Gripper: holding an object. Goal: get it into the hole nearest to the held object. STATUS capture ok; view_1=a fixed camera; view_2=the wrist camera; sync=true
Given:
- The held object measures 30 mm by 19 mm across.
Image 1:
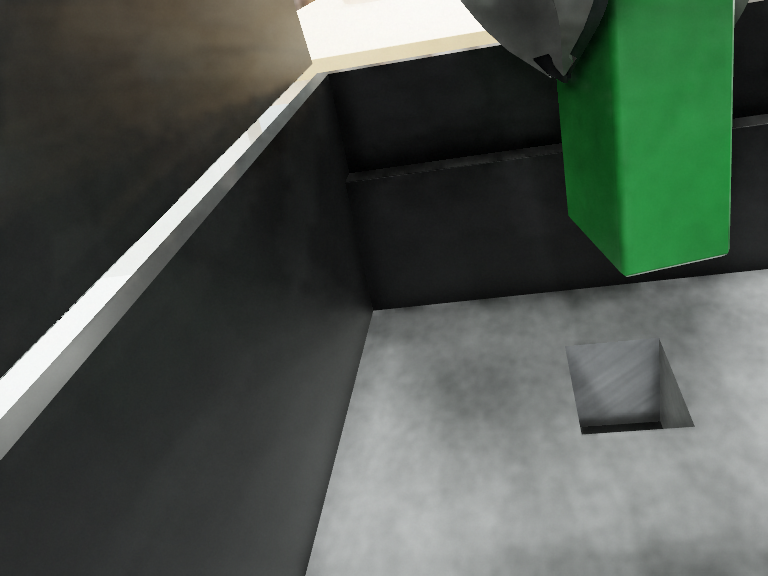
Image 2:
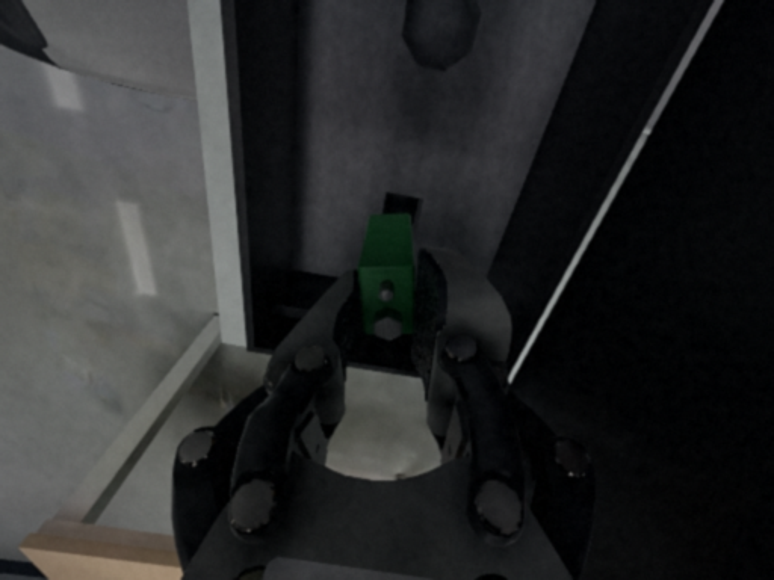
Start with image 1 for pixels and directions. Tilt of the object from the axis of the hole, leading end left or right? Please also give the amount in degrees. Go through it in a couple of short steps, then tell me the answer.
Leading end at [641, 236]
30 mm back along its center line: [635, 75]
If it were straight, that would be at [637, 75]
The difference has a component of 1.8 px left
At about 6.3 px/mm, that's 1.8 / 6.3 = 0.3 mm
Its tail end leans asin(0.3 / 30) = 1° that way, so its leading end points right
Final answer: right, 1°
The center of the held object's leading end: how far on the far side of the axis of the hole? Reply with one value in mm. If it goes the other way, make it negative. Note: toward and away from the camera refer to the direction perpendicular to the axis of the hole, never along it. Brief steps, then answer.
Image 1: leading end at [641, 236], hole at [623, 382]
Image 2: leading end at [390, 243], hole at [399, 222]
Let g be the gap along the axis, d the offset away from image 1's camera, and s the offset to the right in image 1
s ≈ 4.5 mm
In image 1 it looks 27.1 mm out along the axis: 0.81 g + 0.58 d - 0.01 s = 27.1
In image 2 it looks 9.8 mm out along the axis: 0.36 g + 0.88 d - 0.3 s = 9.8
Solving: g = 34.6 mm, d = -1.5 mm
Final answer: -1.5
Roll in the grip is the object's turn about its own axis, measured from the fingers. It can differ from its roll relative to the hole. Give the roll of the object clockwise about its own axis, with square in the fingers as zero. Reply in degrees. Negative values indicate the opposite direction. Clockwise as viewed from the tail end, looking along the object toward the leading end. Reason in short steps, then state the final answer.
Across its leading end, its midline runs from [592, 247] to [691, 225]
Square in the fingers, that would run from [591, 246] to [692, 225]
So it's rolled about 2° counterclockwise
Final answer: -2
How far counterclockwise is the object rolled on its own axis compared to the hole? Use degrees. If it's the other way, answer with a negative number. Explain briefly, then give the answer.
Across its leading end, its midline runs from [592, 247] to [691, 225]
Matched to the hole, that would run from [589, 242] to [695, 229]
So it's rolled about 12° counterclockwise
Final answer: 12
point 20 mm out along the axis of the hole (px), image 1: [619, 300]
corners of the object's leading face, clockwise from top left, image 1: [566, 219], [657, 199], [733, 257], [623, 281]
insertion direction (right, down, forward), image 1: [0.18, 0.88, 0.45]
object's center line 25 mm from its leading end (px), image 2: [389, 268]
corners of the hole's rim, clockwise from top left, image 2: [385, 191], [424, 198], [411, 251], [376, 244]
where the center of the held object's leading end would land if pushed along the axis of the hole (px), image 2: [392, 218]
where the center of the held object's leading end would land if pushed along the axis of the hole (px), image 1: [646, 386]
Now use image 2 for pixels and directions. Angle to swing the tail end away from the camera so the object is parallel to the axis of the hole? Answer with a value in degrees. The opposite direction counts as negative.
0
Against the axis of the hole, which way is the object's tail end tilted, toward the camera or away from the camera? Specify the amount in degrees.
0°
